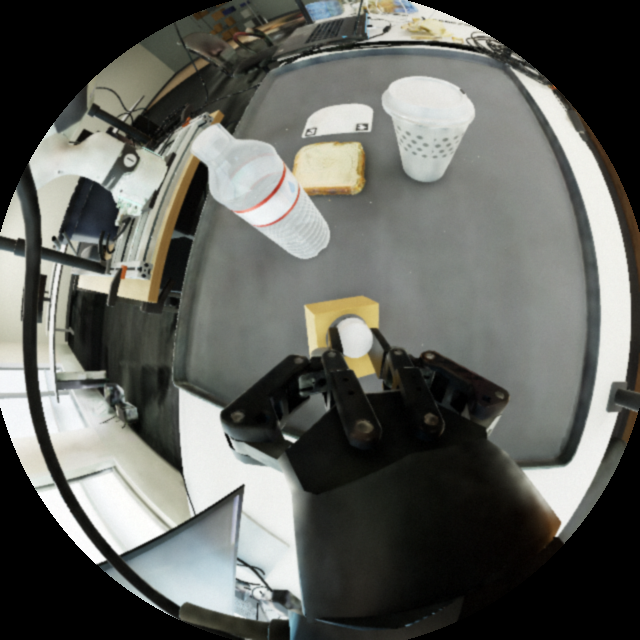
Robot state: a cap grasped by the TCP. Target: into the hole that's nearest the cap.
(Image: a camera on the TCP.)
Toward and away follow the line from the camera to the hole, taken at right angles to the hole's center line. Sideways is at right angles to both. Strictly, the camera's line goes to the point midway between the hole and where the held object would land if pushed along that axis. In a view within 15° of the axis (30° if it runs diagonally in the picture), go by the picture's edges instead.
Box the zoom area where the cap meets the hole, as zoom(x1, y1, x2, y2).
zoom(290, 290, 390, 390)
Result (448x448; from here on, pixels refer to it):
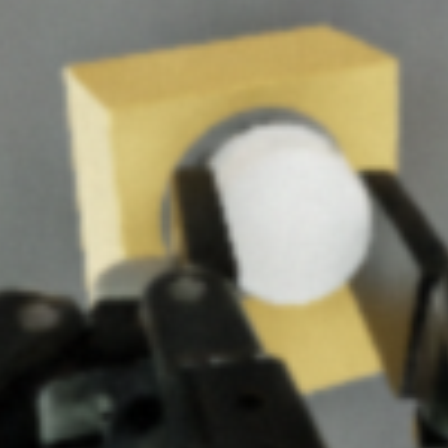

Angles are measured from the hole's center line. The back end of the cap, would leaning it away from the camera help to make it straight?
Yes

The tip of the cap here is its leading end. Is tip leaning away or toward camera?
away

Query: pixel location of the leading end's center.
(276, 202)

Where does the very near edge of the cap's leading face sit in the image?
(219, 149)

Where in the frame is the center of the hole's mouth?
(258, 205)

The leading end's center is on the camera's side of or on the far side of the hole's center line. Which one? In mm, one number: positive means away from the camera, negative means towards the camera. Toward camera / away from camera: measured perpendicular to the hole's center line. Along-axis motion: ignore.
-7.2

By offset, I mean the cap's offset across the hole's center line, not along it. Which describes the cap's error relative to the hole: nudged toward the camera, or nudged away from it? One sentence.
It's nudged toward the camera.

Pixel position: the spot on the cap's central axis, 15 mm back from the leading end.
(294, 227)

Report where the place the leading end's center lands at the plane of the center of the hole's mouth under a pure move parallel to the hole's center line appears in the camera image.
(242, 173)

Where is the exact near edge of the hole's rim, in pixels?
(200, 156)

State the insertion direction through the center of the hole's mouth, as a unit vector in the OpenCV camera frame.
[-0.30, -0.31, 0.90]

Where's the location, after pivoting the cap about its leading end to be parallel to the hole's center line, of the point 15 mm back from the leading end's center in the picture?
(316, 236)
